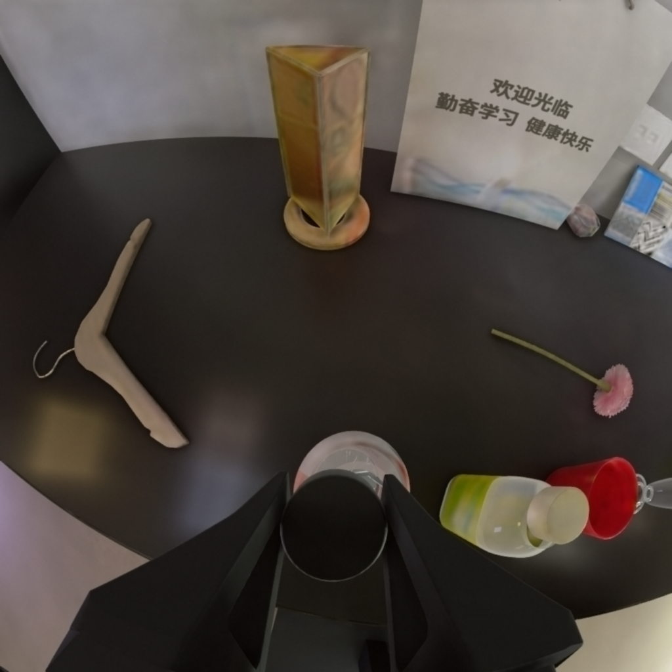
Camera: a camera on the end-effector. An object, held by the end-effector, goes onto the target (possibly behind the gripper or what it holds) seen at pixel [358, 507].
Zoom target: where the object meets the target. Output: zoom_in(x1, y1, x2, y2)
zoom_in(250, 420, 430, 600)
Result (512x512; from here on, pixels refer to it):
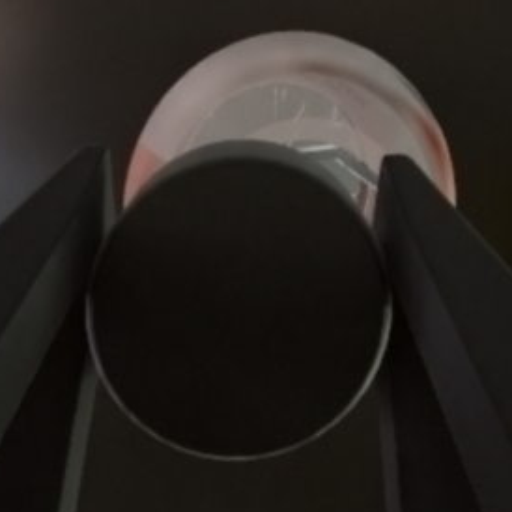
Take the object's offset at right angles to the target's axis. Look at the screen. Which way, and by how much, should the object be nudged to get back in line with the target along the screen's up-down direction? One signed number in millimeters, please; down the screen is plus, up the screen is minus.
-1.4 mm
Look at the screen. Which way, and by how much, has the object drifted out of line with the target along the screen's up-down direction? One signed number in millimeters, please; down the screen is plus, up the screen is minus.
+1.4 mm
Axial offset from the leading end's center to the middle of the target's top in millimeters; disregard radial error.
Unclear when looking along the axis: probably 13 to 27 mm. A look from the side would settle it.
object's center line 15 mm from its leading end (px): (238, 316)
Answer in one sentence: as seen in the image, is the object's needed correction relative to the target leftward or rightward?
Its needed correction is rightward.
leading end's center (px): (240, 280)
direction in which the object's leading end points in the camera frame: [0.01, 0.29, 0.96]
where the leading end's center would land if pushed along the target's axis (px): (240, 260)
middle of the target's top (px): (309, 249)
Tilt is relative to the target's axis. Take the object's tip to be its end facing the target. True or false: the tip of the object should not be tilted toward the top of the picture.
True
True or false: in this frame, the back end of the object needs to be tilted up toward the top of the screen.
True
